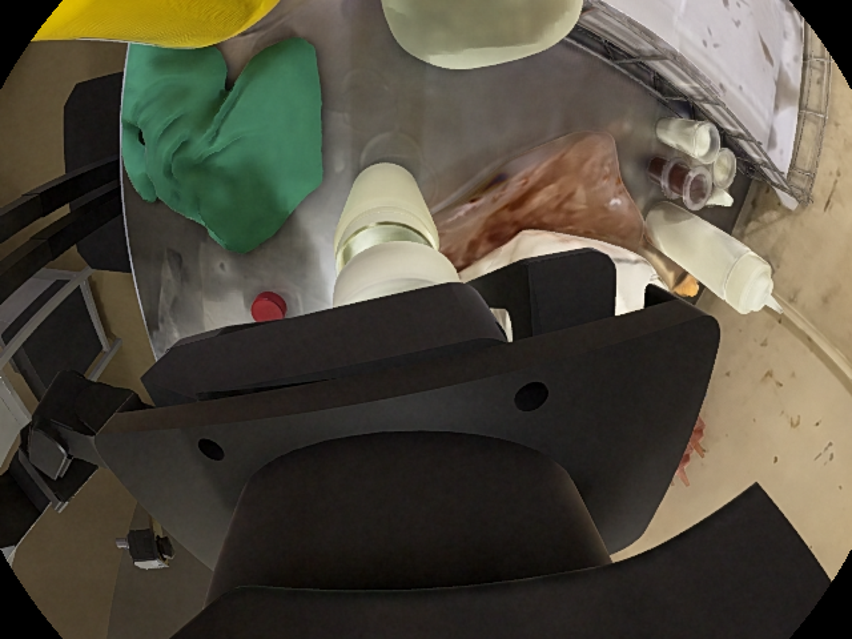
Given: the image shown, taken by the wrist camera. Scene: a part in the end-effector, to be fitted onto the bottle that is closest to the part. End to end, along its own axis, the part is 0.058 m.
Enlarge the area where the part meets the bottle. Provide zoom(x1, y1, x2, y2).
zoom(270, 200, 460, 390)
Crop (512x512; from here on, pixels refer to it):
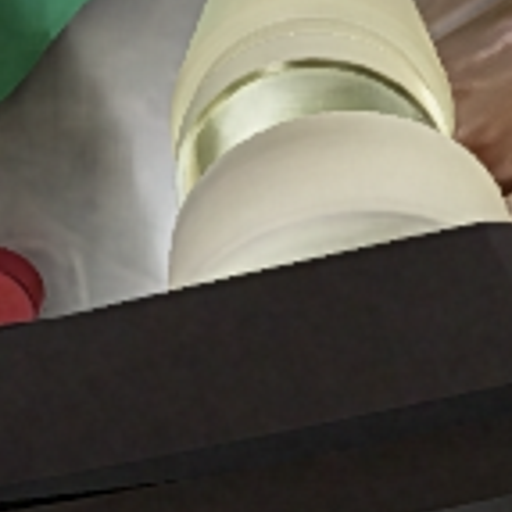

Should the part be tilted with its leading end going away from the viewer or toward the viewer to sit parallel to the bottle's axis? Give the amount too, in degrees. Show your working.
Leading end at x=342, y=261
10 mm back along its center line: x=347, y=302
If it were straight, that would be at x=345, y=296
The difference has a component of 6.8 px away from the viewer
At about 5.58 px/mm, that's 6.8 / 5.58 = 1.2 mm
Its rear end leans asin(1.2 / 10) = 7° that way, so its leading end points toward the viewer
So: away, 7°

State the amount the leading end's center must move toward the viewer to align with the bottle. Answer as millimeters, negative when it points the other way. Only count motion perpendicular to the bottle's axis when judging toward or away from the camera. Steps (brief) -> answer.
Leading end at x=342, y=261, bottle at x=313, y=191
Gap along the axis ≈ 20.9 mm
Pushed straight on, it lands at x=337, y=199
Its miss has a component of 9.9 px away from the viewer
Scale that way ≈ 5.01 px/mm
Offset = 9.9 / 5.01 = 2.0 mm
So: +2.0

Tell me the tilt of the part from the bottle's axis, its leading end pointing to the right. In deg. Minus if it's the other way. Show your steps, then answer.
Leading end at x=342, y=261
10 mm back along its center line: x=347, y=302
If it were straight, that would be at x=345, y=296
The difference has a component of 1.9 px to the right
At about 6.72 px/mm, that's 1.9 / 6.72 = 0.3 mm
Its rear end leans asin(0.3 / 10) = 2° that way, so its leading end points to the left
So: -2

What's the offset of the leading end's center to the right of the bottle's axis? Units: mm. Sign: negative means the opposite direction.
+4.0
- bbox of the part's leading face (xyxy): [170, 109, 509, 380]
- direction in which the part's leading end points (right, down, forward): [-0.14, -0.67, 0.73]
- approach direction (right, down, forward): [-0.12, -0.58, 0.81]
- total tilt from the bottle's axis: 7°
